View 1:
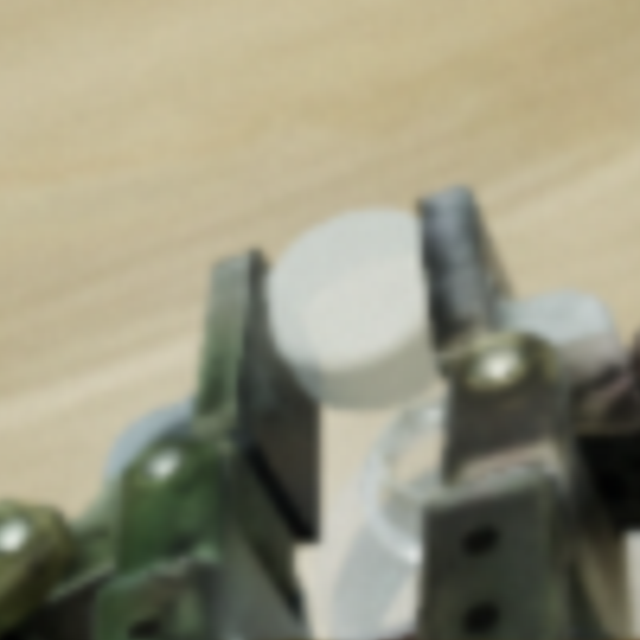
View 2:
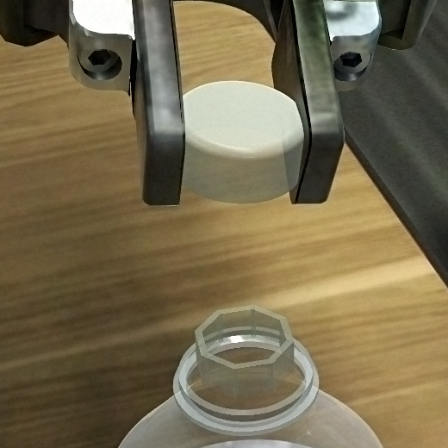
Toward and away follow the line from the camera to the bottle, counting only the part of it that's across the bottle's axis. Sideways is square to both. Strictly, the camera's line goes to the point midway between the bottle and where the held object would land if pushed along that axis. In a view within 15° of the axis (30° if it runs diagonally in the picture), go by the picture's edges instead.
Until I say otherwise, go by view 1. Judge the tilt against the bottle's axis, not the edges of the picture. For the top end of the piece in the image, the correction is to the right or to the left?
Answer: right

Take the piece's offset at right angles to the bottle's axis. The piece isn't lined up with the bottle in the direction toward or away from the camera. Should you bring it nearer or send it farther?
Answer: Farther

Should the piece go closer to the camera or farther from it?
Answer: Farther

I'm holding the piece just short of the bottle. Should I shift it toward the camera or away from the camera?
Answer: I should shift it away from the camera.

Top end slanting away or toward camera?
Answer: away
